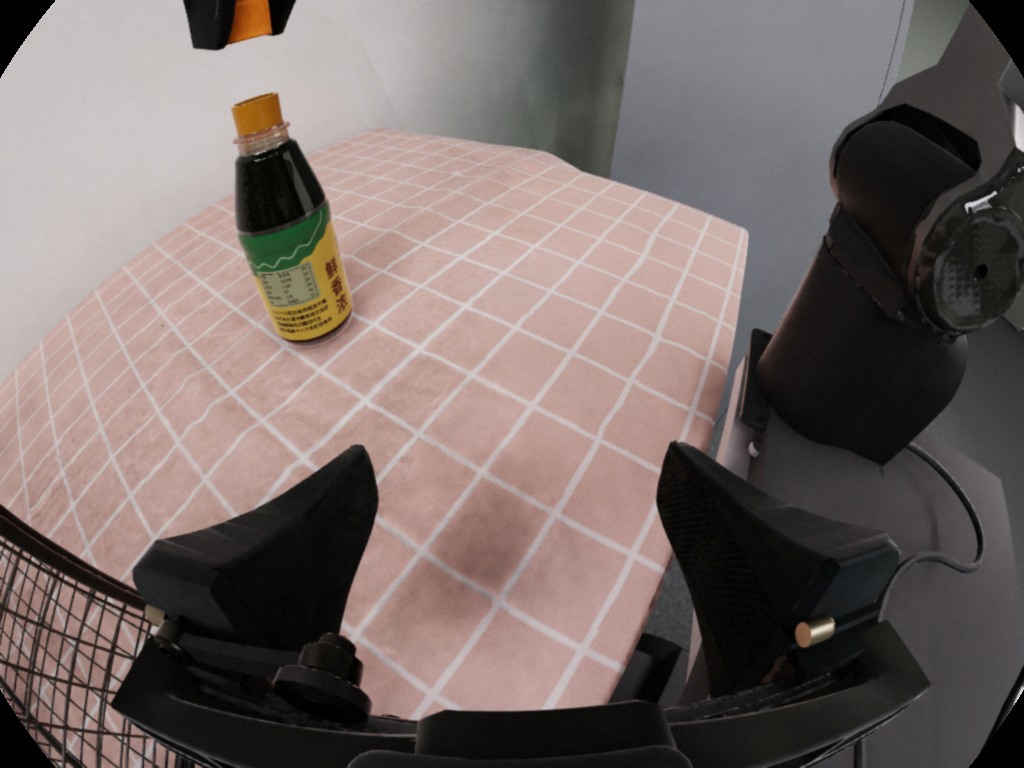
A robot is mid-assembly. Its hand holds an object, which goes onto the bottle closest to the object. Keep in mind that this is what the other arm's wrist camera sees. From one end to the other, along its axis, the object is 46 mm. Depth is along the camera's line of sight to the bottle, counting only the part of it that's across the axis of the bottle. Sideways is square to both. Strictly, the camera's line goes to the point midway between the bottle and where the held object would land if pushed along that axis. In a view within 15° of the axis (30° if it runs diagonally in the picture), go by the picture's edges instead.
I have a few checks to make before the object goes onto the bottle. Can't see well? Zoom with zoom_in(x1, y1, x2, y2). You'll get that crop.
zoom_in(150, 0, 320, 170)
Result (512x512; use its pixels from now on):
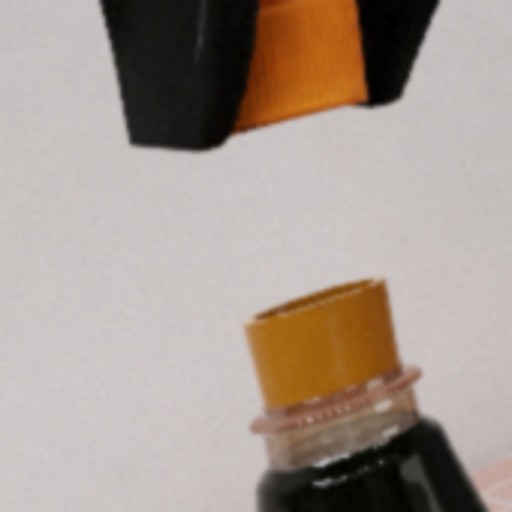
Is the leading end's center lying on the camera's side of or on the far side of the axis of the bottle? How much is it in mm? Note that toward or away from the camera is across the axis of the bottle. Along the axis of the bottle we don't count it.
Hard to tell from this view: probably between 15.0 mm to the camera's side and 11.0 mm to the far side. A closer look or another angle would help.
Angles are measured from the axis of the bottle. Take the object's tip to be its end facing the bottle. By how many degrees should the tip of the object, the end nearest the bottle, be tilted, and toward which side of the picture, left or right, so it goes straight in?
2° to the right
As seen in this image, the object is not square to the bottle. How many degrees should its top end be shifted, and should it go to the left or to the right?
2 degrees, to the left
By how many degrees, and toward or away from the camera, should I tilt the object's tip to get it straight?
2 degrees, toward the camera.
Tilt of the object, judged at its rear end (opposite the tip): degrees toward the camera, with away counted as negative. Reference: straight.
2°
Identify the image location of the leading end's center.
(274, 123)
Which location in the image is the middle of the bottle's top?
(313, 298)
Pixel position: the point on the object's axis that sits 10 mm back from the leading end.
(269, 68)
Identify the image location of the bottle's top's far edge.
(311, 293)
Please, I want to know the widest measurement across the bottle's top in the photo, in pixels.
152 px
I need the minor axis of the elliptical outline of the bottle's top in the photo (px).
13 px
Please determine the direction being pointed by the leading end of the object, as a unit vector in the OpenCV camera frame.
[-0.09, 0.63, 0.77]
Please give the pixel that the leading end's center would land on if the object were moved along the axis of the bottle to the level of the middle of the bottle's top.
(304, 300)
